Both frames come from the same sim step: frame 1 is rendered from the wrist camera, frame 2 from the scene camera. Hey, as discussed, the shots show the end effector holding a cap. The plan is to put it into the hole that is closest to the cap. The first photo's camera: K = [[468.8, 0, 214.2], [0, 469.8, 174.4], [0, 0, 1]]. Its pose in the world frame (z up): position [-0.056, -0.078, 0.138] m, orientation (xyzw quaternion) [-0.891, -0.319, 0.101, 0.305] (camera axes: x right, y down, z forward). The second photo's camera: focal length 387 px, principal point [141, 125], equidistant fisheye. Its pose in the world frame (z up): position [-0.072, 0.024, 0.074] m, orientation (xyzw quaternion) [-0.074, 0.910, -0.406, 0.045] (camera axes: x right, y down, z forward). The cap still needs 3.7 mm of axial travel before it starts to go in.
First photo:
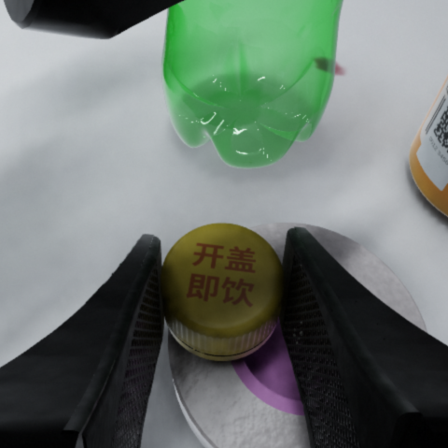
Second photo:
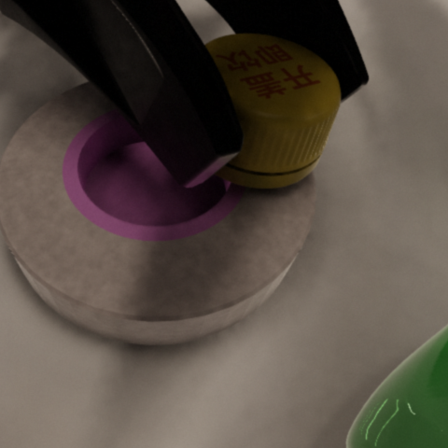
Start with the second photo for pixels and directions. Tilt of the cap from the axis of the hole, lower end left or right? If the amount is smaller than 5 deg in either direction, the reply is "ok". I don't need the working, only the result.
ok
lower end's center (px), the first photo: [221, 302]
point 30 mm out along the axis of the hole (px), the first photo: [321, 285]
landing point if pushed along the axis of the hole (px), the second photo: [250, 145]
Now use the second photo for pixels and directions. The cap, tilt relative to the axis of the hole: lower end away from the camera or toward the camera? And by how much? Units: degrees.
0 deg
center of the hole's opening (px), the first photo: [299, 333]
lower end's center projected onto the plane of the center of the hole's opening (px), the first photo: [221, 307]
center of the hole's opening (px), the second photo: [155, 160]
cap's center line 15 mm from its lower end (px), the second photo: [267, 76]
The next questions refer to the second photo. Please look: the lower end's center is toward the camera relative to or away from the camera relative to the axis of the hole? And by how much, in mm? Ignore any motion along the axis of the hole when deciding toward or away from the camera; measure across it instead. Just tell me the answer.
away, 8.3 mm
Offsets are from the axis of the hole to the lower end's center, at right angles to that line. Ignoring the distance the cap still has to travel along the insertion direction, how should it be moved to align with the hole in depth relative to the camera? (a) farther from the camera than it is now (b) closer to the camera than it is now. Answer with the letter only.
b
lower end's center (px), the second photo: [253, 133]
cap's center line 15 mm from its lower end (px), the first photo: [222, 276]
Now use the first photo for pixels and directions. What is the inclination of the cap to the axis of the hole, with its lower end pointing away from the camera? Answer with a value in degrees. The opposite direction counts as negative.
-1
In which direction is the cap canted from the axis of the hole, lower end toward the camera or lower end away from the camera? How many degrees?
toward, 1 deg
